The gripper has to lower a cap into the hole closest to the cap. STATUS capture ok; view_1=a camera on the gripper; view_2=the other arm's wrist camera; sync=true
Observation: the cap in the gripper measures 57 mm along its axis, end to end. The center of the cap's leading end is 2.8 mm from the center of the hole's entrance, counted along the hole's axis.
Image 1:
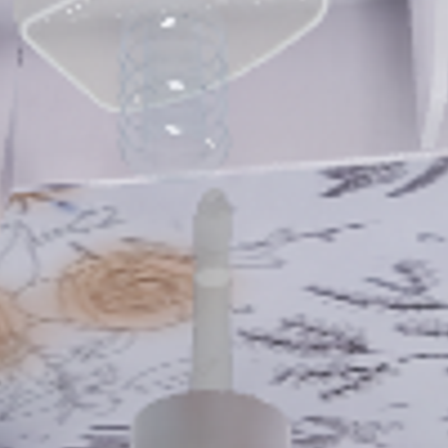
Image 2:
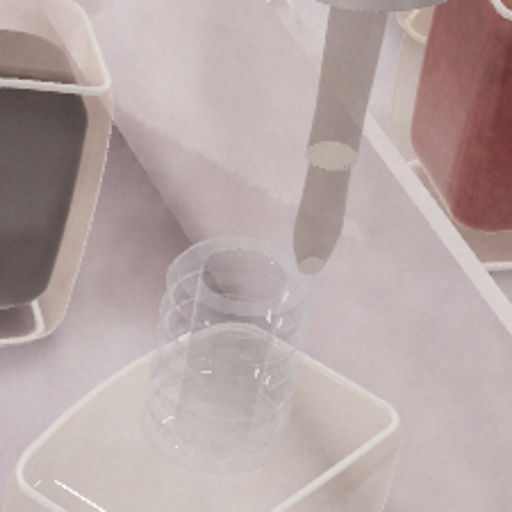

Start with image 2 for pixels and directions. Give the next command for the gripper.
Shift the cap 4.8 mm left and 1.2 mm away from the camera. Then push it straight in.
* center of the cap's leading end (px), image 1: (212, 194)
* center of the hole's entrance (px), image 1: (174, 153)
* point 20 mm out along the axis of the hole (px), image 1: (177, 324)
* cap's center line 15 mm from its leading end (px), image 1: (211, 320)
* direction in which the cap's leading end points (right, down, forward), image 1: [0.01, -0.93, 0.36]
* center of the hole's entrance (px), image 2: (243, 275)
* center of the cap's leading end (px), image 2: (311, 266)
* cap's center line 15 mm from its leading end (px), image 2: (342, 98)
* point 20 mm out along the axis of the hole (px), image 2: (289, 53)
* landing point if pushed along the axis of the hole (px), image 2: (304, 295)
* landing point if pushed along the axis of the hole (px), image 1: (212, 171)
